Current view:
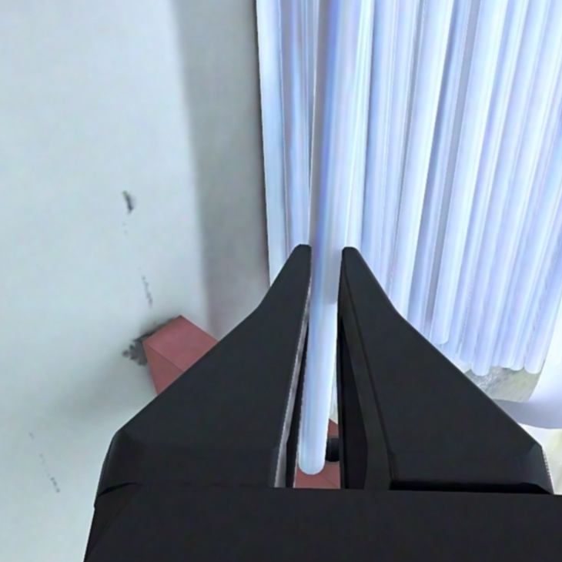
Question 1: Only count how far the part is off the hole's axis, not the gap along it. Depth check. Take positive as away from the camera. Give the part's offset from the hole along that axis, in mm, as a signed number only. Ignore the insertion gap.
-7

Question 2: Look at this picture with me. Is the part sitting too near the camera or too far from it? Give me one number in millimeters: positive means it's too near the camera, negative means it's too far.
+7 mm

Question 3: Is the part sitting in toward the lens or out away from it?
in

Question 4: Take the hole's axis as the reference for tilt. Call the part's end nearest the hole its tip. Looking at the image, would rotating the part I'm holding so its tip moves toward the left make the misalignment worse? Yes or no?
Yes

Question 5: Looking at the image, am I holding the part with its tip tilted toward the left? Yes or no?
Yes

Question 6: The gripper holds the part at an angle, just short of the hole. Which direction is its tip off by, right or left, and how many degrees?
Left, 4 degrees

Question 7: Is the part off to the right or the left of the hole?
It's off to the left.

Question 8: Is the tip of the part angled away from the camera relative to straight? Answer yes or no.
yes

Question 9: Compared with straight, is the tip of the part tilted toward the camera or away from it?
The tip is tilted 5° away from the camera.
